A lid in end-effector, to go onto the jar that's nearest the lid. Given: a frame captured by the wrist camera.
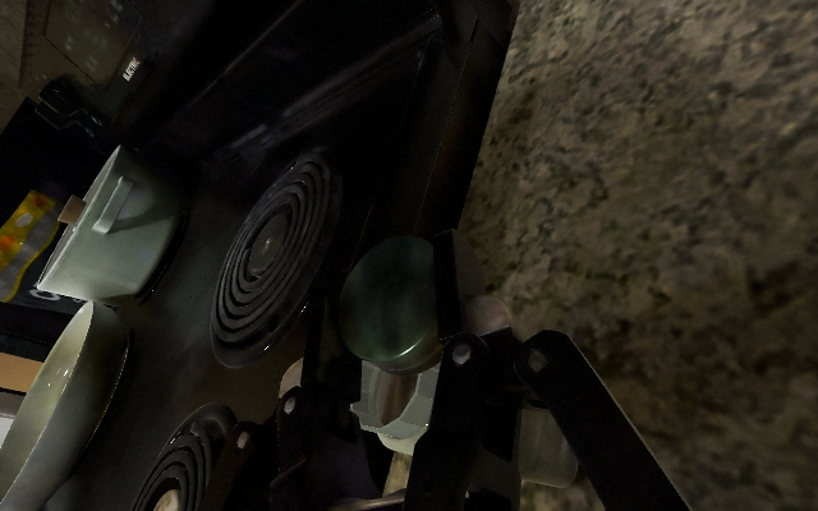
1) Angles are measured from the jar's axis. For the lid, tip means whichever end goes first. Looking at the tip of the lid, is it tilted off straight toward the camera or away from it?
Away

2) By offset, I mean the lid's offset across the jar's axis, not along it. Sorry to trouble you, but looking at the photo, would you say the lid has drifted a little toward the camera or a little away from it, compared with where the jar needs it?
toward

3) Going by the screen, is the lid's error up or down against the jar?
The error is up on the screen.
